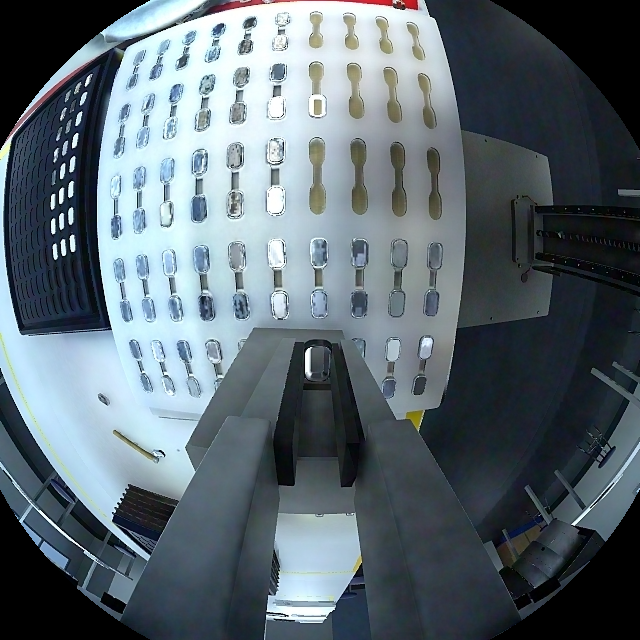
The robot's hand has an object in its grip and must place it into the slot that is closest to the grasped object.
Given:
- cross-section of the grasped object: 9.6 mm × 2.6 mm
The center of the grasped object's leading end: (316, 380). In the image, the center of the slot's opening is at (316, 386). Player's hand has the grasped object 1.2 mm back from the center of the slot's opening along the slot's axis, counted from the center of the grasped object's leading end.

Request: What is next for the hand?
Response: Swing the object's tail end 11 degrees further from the camera, pivoting on its leading end. Move the object 2.2 mm nearer to the camera. Then slide it straight in.
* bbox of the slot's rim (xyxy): [299, 383, 332, 390]
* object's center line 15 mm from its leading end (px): (318, 343)
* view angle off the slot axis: 56 degrees
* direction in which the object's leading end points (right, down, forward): [-0.03, 0.88, 0.48]
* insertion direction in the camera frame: [-0.04, 0.95, 0.31]
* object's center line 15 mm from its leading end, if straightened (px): (318, 339)
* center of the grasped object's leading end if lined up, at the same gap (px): (316, 383)
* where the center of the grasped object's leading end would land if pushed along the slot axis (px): (316, 383)
